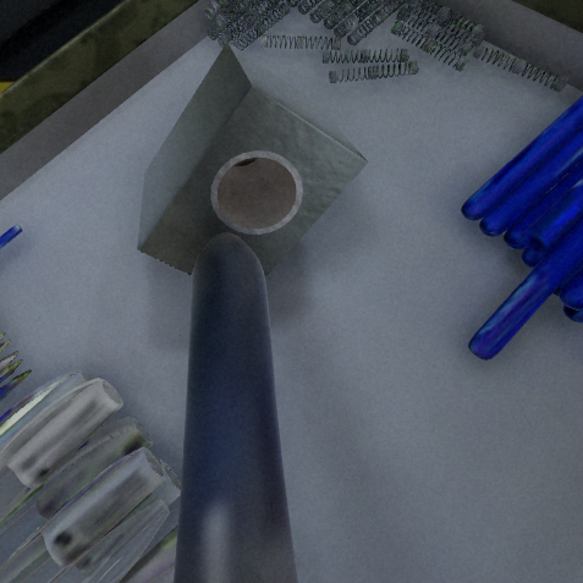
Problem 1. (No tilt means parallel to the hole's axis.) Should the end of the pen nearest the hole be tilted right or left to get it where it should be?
left

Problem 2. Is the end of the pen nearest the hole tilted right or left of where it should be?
right

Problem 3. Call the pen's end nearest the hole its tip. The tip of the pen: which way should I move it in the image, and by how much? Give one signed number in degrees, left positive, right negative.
4°

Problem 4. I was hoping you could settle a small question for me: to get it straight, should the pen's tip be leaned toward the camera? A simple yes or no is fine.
Yes

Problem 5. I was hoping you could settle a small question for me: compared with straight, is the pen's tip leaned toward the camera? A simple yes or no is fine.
No

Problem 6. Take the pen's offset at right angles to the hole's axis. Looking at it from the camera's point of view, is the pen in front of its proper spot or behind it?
behind

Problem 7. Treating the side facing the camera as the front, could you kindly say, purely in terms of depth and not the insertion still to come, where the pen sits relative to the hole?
Behind it

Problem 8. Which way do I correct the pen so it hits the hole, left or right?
right

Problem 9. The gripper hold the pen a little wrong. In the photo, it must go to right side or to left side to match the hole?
Right side
